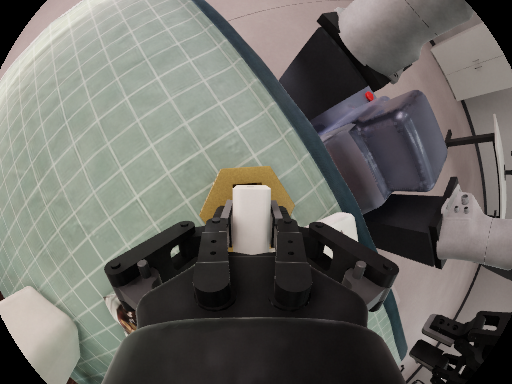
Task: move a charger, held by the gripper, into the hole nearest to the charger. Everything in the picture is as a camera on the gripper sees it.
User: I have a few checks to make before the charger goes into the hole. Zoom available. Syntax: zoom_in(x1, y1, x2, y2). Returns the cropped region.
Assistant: zoom_in(190, 160, 300, 270)
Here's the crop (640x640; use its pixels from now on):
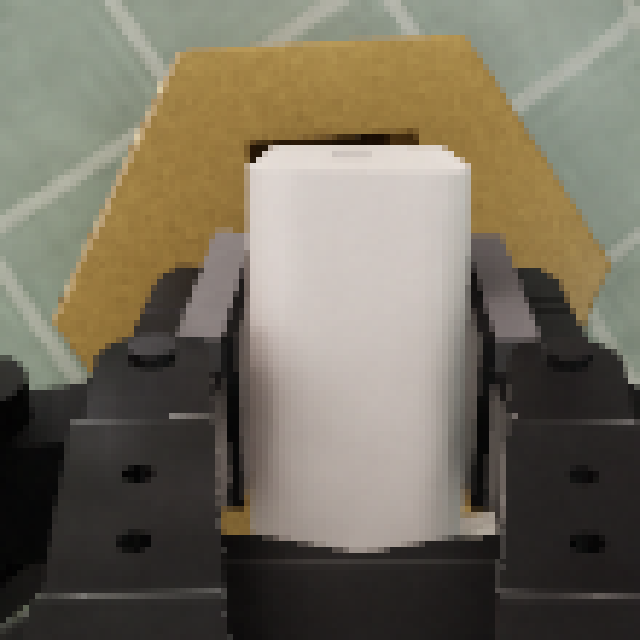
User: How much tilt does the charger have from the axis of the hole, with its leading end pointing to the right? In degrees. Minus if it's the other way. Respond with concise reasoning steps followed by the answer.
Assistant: Leading end at [358, 303]
50 mm back along its center line: [357, 388]
If it were straight, that would be at [450, 358]
The difference has a component of 89.7 px to the left
At about 8.59 px/mm, that's 89.7 / 8.59 = 10.4 mm
Its tail end leans asin(10.4 / 50) = 12° that way, so its leading end points to the right
So: +12
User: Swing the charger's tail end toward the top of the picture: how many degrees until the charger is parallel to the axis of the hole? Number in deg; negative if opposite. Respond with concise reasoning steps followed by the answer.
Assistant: Leading end at [358, 303]
50 mm back along its center line: [357, 388]
If it were straight, that would be at [450, 358]
The difference has a component of 27.5 px toward the bottom of the picture
At about 8.66 px/mm, that's 27.5 / 8.66 = 3.2 mm
Its tail end leans asin(3.2 / 50) = 4° that way, so its leading end points toward the top of the picture
So: +4
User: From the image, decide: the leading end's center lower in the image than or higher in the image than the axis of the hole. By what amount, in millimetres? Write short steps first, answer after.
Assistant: Leading end at [358, 303], hole at [345, 294]
Gap along the axis ≈ 9.6 mm
Pushed straight in, it lands at [345, 295]
Its miss has a component of 1.6 px toward the bottom of the picture
Scale that way ≈ 6.05 px/mm
Offset = 1.6 / 6.05 = 0.3 mm
So: lower, 0.3 mm
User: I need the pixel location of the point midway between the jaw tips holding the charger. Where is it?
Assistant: [359, 317]
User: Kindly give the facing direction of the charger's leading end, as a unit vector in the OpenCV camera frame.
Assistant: [-0.02, -0.09, 1.00]
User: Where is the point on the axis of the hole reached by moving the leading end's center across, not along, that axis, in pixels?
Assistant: [357, 301]
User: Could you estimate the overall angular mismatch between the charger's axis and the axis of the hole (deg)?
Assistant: 13°
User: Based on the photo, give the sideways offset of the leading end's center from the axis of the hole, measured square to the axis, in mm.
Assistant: 0.3 mm
